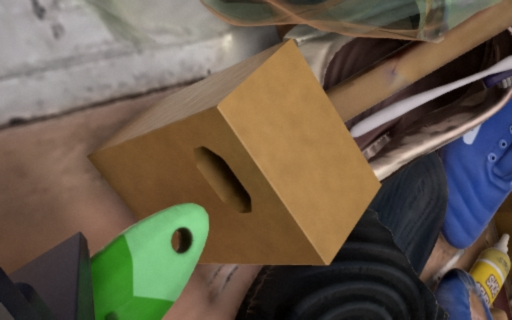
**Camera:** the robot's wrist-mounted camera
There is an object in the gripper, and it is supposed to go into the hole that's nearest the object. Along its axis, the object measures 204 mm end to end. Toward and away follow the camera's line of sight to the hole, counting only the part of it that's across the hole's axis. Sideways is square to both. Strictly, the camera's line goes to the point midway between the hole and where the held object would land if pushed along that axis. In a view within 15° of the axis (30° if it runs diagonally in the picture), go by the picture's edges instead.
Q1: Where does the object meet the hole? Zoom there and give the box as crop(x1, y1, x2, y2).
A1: crop(10, 60, 270, 320)
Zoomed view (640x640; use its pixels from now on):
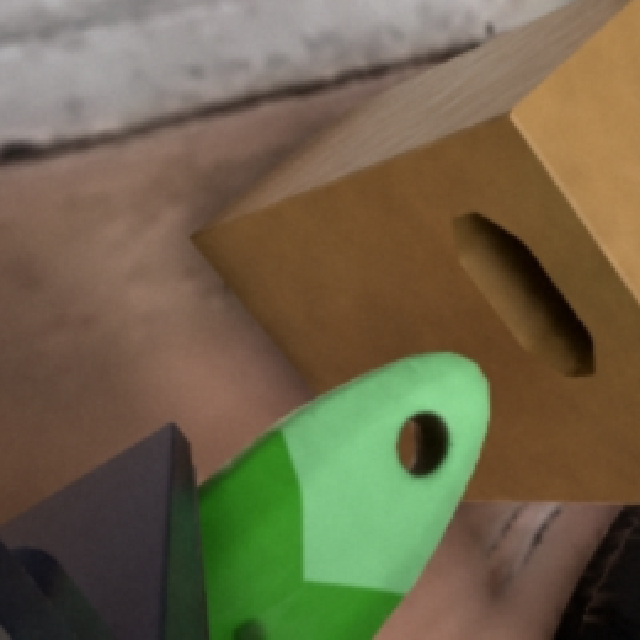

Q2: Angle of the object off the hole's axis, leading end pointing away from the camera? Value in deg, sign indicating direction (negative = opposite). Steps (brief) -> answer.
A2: If it were straight, the object would be seen about 63° from end-on
It's seen about 57° from end-on
Its rear end leans 63 - 57 = 6° toward the camera, so its leading end points away from the camera
So: 6

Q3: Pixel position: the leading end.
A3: (472, 371)

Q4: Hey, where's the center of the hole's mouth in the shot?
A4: (523, 297)

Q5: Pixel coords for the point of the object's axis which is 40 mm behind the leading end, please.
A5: (268, 584)

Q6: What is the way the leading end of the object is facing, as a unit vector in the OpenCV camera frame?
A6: [0.52, -0.55, 0.65]

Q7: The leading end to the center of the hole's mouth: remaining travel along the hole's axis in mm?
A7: 14.1 mm

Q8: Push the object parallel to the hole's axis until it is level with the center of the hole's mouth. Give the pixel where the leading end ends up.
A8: (534, 305)

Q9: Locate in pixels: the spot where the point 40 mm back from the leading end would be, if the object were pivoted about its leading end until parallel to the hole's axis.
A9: (264, 595)
